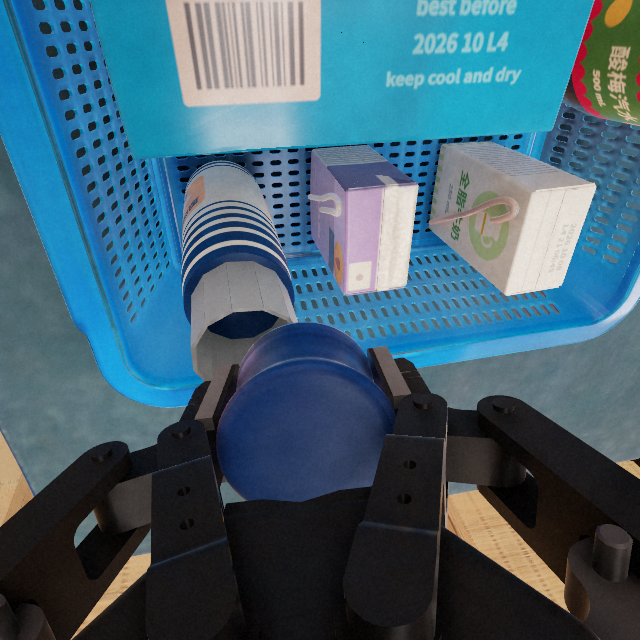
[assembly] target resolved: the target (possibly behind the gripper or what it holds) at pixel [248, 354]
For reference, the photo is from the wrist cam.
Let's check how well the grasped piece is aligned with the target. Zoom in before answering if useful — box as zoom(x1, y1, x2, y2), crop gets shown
zoom(80, 170, 440, 530)
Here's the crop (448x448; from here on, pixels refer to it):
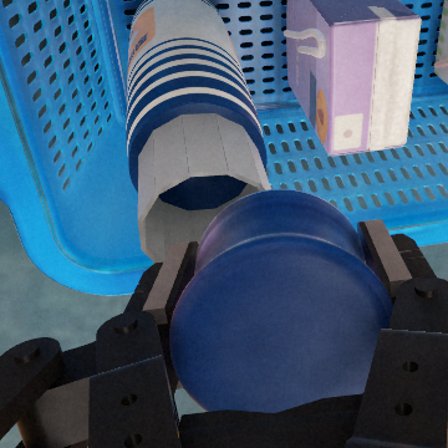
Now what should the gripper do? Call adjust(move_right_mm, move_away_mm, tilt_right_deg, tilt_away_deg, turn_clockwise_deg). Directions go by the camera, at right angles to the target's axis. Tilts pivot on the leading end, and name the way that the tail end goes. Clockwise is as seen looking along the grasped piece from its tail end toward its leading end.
adjust(-16.9, -7.1, 7, 17, 0)
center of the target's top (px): (210, 229)
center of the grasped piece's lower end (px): (280, 268)
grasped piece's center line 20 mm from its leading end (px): (282, 306)
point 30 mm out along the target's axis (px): (222, 305)
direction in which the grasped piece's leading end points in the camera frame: [-0.06, -0.32, 0.95]
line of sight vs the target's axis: 39 degrees
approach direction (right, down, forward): [-0.23, -0.56, 0.80]
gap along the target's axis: 15 mm
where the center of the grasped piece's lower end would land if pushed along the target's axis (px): (270, 234)
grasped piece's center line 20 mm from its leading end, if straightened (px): (296, 322)
